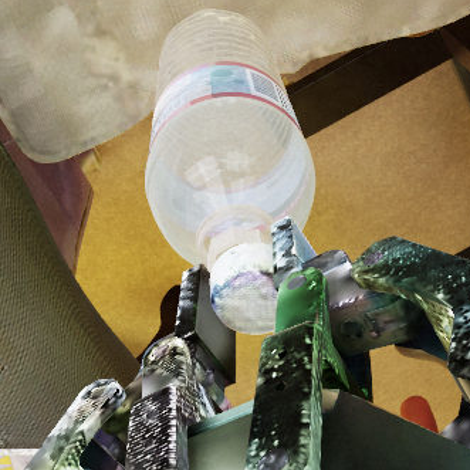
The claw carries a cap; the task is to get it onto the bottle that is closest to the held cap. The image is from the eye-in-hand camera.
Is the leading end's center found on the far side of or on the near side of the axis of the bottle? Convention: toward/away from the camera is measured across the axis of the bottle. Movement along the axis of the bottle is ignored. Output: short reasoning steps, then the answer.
Leading end at (255, 280), bottle at (241, 267)
Gap along the axis ≈ 11.8 mm
Pushed straight on, it lands at (251, 256)
Its miss has a component of 9.5 px to the near side
Scale that way ≈ 2.49 px/mm
Offset = 9.5 / 2.49 = 3.8 mm
Answer: near side
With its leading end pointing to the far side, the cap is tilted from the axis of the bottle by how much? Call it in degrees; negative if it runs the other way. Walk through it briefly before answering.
If it were straight, the cap would be seen about 40° from end-on
It's seen about 34° from end-on
Its tail end leans 40 - 34 = 6° to the near side, so its leading end points to the far side
Answer: 6
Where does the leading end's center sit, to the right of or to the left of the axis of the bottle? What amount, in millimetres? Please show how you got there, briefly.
Leading end at (255, 280), bottle at (241, 267)
Gap along the axis ≈ 11.8 mm
Pushed straight on, it lands at (251, 256)
Its miss has a component of 11.5 px right
Scale that way ≈ 3.2 px/mm
Offset = 11.5 / 3.2 = 3.6 mm
Answer: right, 3.6 mm
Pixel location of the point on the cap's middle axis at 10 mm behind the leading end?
(256, 299)
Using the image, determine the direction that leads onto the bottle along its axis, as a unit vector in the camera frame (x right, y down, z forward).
[-0.08, -0.48, 0.88]
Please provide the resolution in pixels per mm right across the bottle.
3.2
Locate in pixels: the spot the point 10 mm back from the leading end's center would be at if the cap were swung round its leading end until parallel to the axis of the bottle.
(258, 302)
